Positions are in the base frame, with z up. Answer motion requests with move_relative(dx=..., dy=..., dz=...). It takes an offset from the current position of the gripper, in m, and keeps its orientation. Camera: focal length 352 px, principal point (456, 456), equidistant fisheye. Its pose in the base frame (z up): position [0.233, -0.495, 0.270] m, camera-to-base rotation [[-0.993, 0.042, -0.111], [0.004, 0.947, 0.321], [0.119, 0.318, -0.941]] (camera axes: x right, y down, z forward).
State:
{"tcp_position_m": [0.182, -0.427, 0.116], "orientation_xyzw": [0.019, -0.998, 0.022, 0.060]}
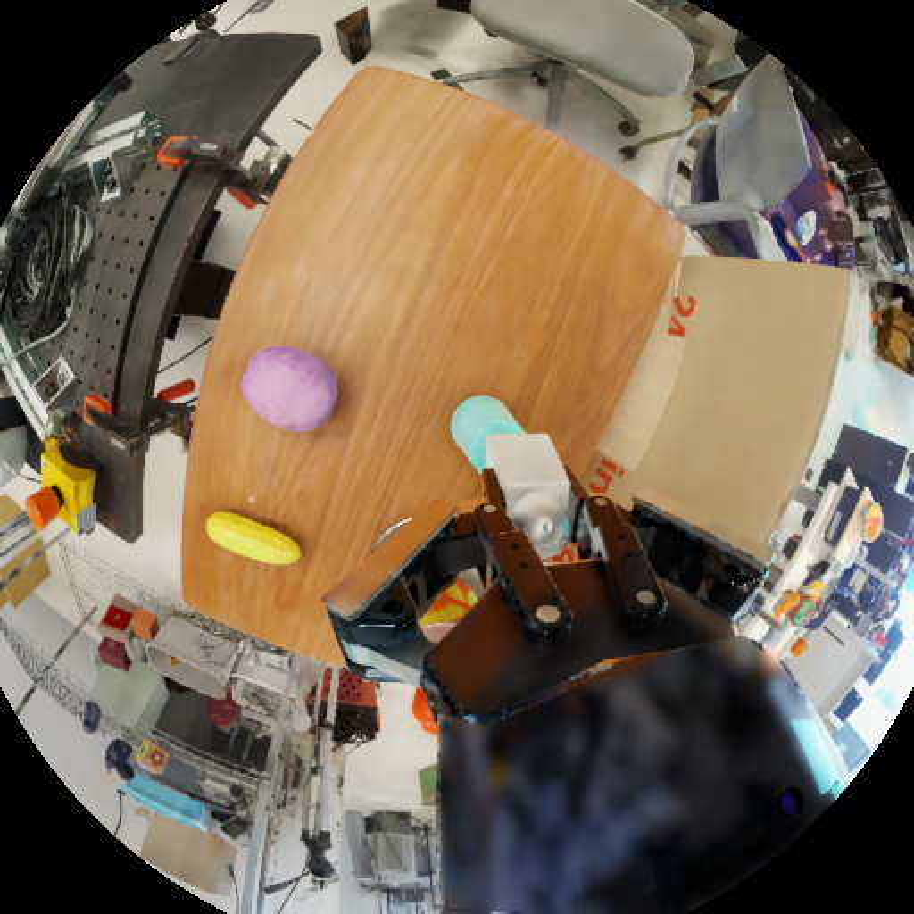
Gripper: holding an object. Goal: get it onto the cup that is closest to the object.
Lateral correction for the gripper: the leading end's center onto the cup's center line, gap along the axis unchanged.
move_relative(dx=0.004, dy=0.000, dz=0.000)
